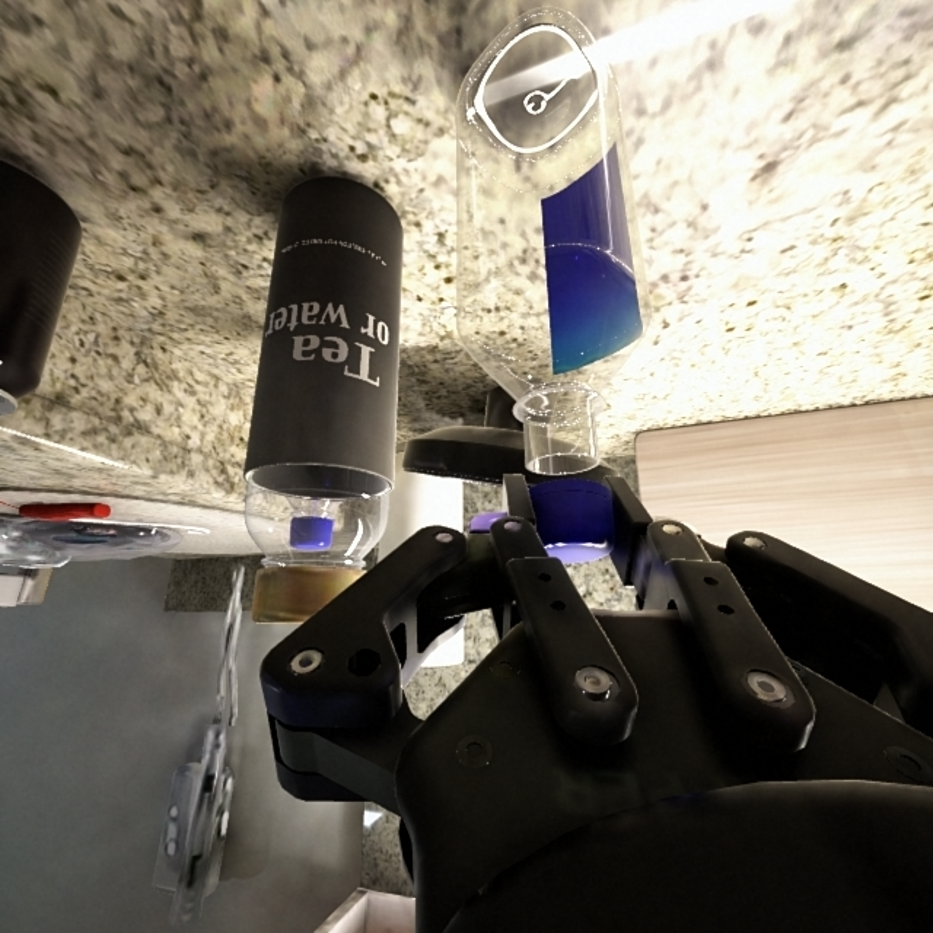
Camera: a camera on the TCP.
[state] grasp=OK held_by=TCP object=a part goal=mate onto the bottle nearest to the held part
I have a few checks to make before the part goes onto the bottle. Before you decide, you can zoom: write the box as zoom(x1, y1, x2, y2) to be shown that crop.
zoom(510, 440, 660, 590)
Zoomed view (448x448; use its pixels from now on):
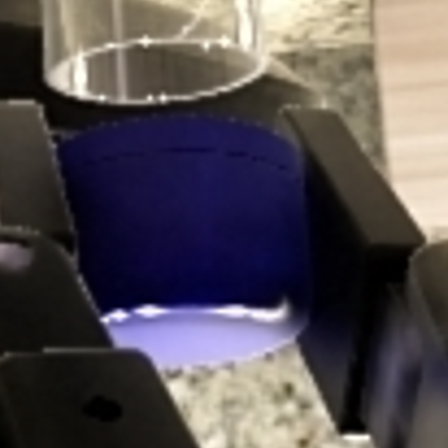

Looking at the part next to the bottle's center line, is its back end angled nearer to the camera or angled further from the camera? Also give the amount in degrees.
9.0° nearer

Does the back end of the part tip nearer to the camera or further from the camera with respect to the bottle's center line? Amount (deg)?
9.0° nearer

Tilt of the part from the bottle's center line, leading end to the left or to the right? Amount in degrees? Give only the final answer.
0.0°
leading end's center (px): [164, 168]
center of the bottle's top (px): [155, 71]
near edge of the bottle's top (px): [152, 36]
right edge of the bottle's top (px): [269, 63]
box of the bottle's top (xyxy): [45, 35, 269, 102]
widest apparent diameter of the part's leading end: 268 px
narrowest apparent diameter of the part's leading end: 100 px
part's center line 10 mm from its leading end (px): [170, 252]
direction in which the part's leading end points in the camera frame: [0.02, -0.90, 0.44]
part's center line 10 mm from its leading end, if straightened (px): [170, 255]
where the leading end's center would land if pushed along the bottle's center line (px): [157, 75]
